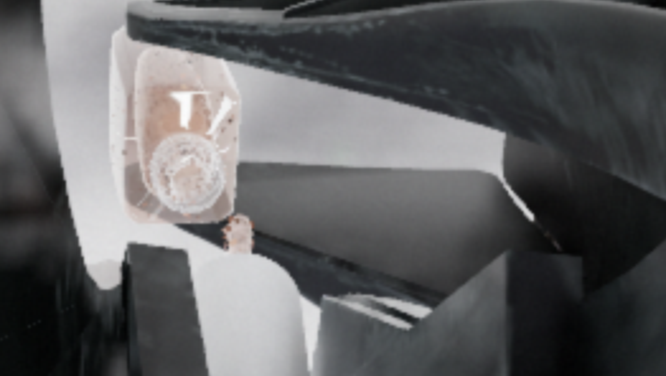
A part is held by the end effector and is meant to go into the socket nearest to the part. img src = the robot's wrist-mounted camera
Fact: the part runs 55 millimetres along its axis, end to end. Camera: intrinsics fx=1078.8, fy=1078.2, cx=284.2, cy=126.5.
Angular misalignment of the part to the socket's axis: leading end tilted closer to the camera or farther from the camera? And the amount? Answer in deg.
farther, 4°
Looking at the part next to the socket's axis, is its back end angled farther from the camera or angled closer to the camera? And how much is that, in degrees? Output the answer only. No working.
closer, 4°
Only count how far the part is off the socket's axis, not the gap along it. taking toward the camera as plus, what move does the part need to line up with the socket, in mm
-1 mm
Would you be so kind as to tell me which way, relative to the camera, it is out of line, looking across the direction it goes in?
Toward the camera
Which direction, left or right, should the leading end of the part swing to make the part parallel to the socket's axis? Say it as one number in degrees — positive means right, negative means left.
-8
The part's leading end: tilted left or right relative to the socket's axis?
right
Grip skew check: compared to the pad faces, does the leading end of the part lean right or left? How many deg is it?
left, 1°
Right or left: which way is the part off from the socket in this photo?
It's off to the right.
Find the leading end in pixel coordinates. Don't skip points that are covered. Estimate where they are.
(238, 225)
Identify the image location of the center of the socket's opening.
(191, 184)
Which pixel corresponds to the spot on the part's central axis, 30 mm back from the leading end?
(239, 331)
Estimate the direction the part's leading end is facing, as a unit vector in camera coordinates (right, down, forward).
[-0.04, -0.32, 0.95]
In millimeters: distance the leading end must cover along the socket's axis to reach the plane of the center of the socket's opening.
21 mm
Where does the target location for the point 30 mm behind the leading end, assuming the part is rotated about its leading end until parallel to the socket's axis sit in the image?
(280, 336)
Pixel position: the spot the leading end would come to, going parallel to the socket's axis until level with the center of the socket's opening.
(216, 168)
